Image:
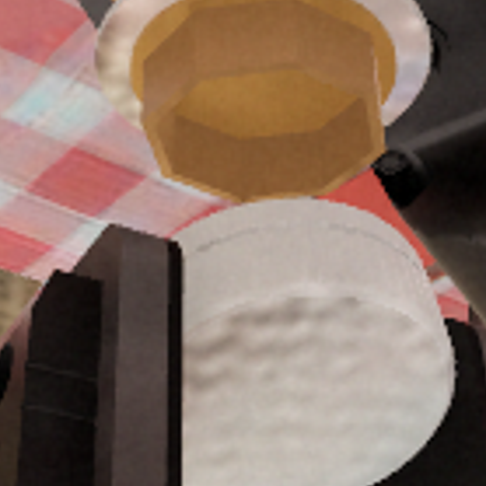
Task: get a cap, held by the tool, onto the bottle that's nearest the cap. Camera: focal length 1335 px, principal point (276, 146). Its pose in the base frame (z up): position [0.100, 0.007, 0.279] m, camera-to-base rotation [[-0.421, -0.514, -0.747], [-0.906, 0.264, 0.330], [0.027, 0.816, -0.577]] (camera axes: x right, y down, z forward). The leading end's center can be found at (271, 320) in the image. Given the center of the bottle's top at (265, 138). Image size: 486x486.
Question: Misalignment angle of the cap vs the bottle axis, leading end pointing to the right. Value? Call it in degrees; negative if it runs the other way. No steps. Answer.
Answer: -9

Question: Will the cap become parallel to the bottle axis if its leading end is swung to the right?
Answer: yes

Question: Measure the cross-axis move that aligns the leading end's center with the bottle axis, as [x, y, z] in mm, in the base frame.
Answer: [0.3, -0.1, 0.0]

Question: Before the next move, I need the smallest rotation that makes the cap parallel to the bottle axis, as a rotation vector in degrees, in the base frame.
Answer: [-15, -11, 0]

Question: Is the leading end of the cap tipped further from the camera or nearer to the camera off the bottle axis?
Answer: further

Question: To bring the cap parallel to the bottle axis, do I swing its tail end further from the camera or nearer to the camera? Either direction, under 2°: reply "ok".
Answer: further

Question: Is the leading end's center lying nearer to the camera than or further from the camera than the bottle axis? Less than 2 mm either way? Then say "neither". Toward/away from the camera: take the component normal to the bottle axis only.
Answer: neither

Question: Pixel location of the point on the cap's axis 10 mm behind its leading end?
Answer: (287, 388)

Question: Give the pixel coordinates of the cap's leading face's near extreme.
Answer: (260, 199)

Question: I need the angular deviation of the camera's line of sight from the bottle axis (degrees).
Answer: 54°

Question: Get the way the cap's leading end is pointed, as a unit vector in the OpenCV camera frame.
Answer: [-0.17, -0.61, 0.77]

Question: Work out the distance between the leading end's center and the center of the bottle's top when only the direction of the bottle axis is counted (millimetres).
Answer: 24.5 mm

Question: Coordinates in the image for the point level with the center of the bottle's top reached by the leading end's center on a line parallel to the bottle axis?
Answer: (266, 140)

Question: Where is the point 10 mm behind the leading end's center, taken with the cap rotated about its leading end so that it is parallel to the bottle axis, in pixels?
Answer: (273, 403)

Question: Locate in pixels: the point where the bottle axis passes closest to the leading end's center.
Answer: (270, 318)

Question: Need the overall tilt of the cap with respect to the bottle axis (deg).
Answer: 18°
